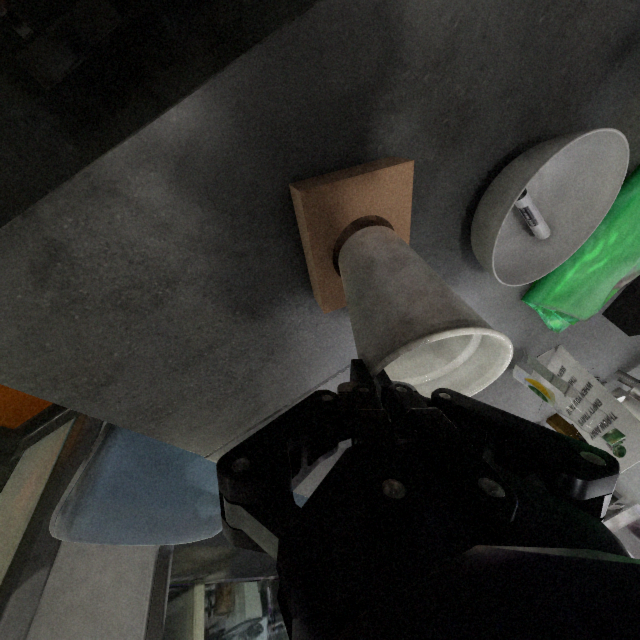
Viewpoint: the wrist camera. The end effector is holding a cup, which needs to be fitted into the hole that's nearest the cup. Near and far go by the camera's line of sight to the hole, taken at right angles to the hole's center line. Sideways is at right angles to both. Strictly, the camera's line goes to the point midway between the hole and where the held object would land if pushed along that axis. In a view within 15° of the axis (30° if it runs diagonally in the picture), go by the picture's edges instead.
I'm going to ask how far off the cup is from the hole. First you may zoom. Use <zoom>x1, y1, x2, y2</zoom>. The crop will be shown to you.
<zoom>270, 110, 640, 480</zoom>
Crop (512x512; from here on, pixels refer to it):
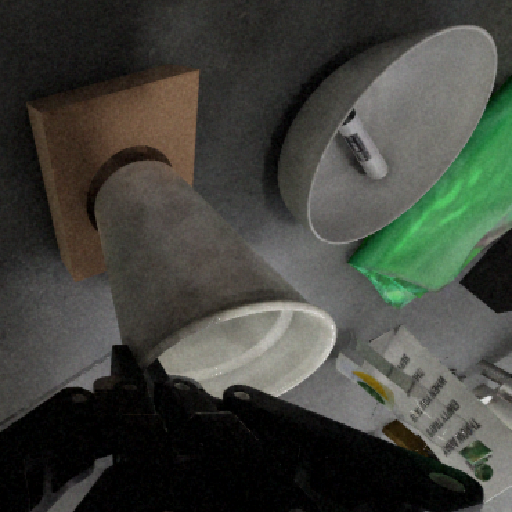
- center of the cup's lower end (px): (137, 201)
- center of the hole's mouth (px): (131, 196)
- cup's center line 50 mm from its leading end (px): (159, 242)
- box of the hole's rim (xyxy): [86, 145, 174, 239]
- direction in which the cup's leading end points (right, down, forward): [-0.14, -0.70, 0.70]
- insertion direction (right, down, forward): [-0.33, -0.57, 0.75]
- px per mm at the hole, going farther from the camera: 1.1
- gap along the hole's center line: 1.07 cm
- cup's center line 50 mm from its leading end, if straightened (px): (175, 232)
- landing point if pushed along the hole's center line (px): (131, 196)
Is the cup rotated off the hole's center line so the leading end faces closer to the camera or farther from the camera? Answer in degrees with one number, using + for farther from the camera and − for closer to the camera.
3
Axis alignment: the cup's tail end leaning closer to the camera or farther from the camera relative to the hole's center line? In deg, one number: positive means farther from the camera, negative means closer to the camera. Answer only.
-3
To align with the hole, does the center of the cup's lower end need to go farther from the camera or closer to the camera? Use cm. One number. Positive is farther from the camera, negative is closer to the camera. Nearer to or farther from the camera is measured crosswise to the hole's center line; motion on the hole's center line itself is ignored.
0.04
